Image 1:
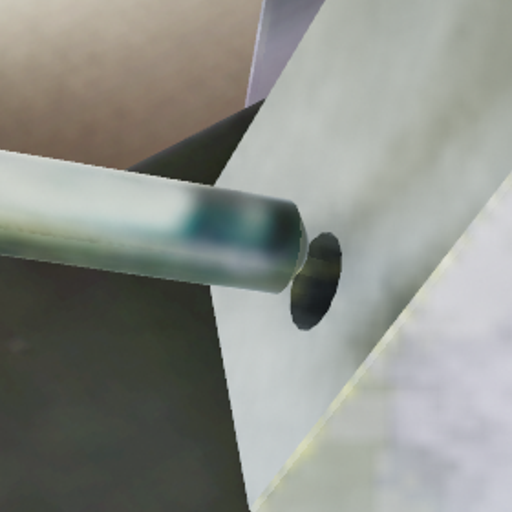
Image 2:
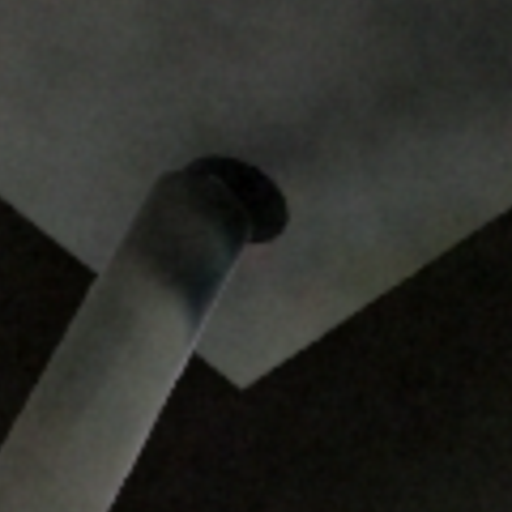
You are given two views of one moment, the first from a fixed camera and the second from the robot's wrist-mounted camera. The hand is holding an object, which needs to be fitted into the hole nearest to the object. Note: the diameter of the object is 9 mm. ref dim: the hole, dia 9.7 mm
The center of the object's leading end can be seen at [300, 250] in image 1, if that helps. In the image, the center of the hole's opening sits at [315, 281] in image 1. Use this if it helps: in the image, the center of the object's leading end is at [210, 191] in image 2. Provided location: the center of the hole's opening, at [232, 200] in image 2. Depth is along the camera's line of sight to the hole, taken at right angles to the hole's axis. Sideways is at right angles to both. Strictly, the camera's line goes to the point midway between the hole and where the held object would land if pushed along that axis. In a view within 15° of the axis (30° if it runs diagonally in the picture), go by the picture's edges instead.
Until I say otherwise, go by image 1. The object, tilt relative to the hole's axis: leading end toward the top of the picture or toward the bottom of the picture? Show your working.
Leading end at [300, 250]
20 mm back along its center line: [101, 218]
If it were straight, that would be at [109, 193]
The difference has a component of 26.5 px toward the bottom of the picture
At about 11.1 px/mm, that's 26.5 / 11.1 = 2.4 mm
Its back end leans asin(2.4 / 20) = 7° that way, so its leading end points toward the top of the picture
Final answer: up
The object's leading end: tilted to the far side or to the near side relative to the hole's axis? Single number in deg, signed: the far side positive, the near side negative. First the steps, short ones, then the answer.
Leading end at [300, 250]
20 mm back along its center line: [101, 218]
If it were straight, that would be at [109, 193]
The difference has a component of 3.5 px to the far side
At about 3.42 px/mm, that's 3.5 / 3.42 = 1.0 mm
Its back end leans asin(1.0 / 20) = 3° that way, so its leading end points to the near side
Final answer: -3
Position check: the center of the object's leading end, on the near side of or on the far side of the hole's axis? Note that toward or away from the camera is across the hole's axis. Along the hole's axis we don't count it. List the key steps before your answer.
Image 1: leading end at [300, 250], hole at [315, 281]
Image 2: leading end at [210, 191], hole at [232, 200]
Let g be the gap along the axis, d the offset away from image 1's camera, and s the offset downward in image 1
s ≈ -2.5 mm
In image 1 it looks 2.2 mm out along the axis: 0.89 g + 0.45 d = 2.2
In image 2 it looks -1.9 mm across the axis (right is positive): -0.94 d + 0.35 s = -1.9
Solving: g = 1.9 mm, d = 1.1 mm
Final answer: far side
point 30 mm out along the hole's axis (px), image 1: [21, 197]
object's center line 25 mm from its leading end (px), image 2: [76, 438]
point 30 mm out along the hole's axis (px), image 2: [89, 475]
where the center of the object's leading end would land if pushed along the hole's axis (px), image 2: [219, 175]
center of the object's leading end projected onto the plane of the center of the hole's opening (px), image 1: [317, 255]
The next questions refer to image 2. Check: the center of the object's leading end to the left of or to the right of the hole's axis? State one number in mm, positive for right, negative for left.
-1.9
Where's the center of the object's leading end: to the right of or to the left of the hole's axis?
left
